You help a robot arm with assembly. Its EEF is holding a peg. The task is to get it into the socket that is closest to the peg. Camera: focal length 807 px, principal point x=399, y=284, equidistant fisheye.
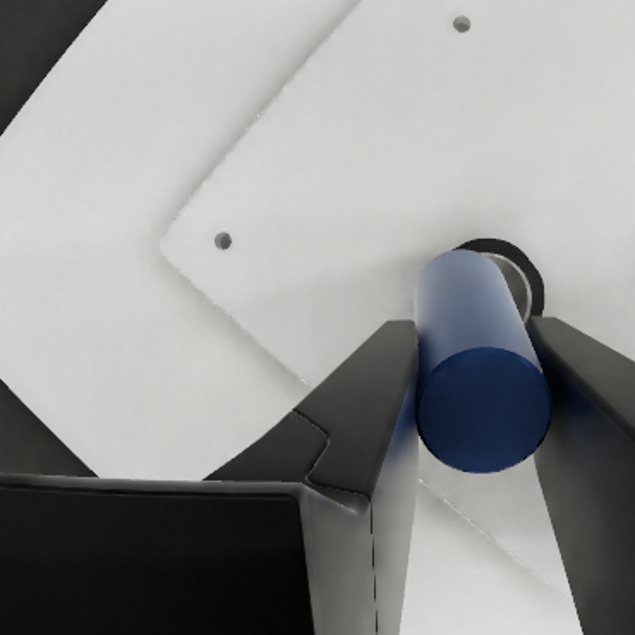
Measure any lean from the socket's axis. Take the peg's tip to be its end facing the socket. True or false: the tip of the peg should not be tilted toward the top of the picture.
True

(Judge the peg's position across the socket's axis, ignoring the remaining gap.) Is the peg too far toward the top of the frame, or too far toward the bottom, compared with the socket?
Too far toward the top

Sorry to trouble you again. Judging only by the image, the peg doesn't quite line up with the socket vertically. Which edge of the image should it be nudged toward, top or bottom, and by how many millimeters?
Bottom, 1 mm

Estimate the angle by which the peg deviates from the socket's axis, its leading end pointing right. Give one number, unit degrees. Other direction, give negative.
-2

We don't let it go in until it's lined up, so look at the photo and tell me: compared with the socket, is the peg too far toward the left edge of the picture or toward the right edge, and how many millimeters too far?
Toward the left edge, 5 mm

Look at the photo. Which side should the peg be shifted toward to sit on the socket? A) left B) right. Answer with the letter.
B
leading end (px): x=460, y=294
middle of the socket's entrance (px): x=485, y=299
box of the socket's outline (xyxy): [439, 252, 532, 346]
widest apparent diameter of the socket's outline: 94 px
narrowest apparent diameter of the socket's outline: 92 px
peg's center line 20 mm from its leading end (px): x=468, y=330
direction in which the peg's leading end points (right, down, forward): [0.02, -0.26, 0.97]
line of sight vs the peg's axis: 16 degrees

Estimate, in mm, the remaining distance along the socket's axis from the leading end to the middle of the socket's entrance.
Can't tell exactly when looking along the axis: roughly 7 to 22 mm. A look from the side would settle it.
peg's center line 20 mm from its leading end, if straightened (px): x=463, y=293
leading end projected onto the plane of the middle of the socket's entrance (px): x=460, y=294
